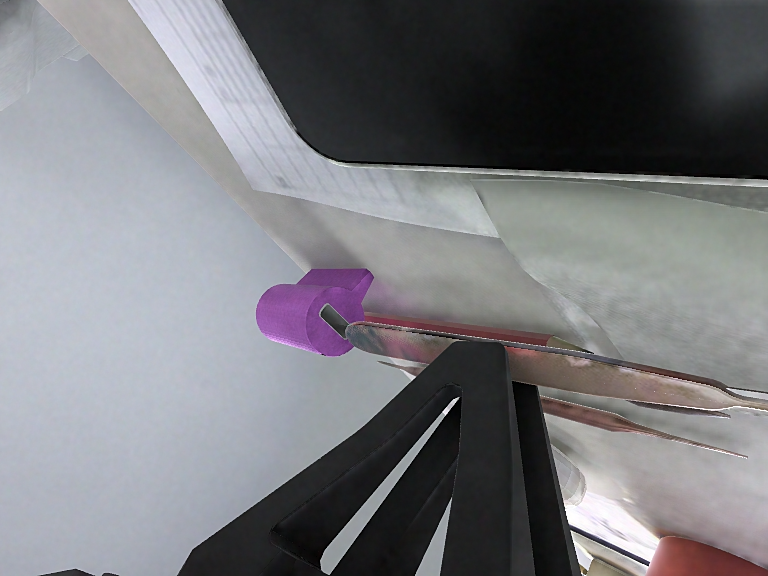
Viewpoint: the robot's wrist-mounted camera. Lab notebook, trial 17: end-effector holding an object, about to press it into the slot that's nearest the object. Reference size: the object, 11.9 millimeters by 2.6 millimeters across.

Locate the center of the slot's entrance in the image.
(336,321)
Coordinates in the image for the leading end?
(347,334)
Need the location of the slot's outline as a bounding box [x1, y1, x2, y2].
[318, 303, 353, 339]
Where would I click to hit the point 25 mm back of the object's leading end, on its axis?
(399,343)
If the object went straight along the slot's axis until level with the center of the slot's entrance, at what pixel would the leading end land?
(343,333)
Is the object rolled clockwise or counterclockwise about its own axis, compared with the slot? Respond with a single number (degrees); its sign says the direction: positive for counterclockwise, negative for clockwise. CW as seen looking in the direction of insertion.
-23
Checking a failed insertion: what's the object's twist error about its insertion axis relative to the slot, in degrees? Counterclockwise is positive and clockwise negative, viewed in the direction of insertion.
-23°
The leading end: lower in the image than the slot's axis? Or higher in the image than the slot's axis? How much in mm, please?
4 mm lower
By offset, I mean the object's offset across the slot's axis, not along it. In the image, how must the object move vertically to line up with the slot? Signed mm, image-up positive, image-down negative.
+4 mm
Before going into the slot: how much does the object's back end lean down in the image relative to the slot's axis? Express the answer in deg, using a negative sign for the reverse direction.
-1
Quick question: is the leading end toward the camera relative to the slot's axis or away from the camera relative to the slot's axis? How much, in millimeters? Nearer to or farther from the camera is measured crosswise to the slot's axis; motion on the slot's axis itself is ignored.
4 mm away
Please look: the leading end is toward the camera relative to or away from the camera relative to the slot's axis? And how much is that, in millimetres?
4 mm away
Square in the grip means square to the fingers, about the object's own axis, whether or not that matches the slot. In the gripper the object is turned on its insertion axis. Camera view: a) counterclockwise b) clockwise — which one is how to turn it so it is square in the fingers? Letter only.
a
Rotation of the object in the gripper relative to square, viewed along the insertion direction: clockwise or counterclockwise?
Clockwise
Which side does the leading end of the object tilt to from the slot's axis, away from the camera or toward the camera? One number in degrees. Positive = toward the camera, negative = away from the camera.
7
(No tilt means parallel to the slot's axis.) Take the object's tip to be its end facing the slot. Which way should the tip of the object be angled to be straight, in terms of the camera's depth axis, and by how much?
Away from the camera, 7°
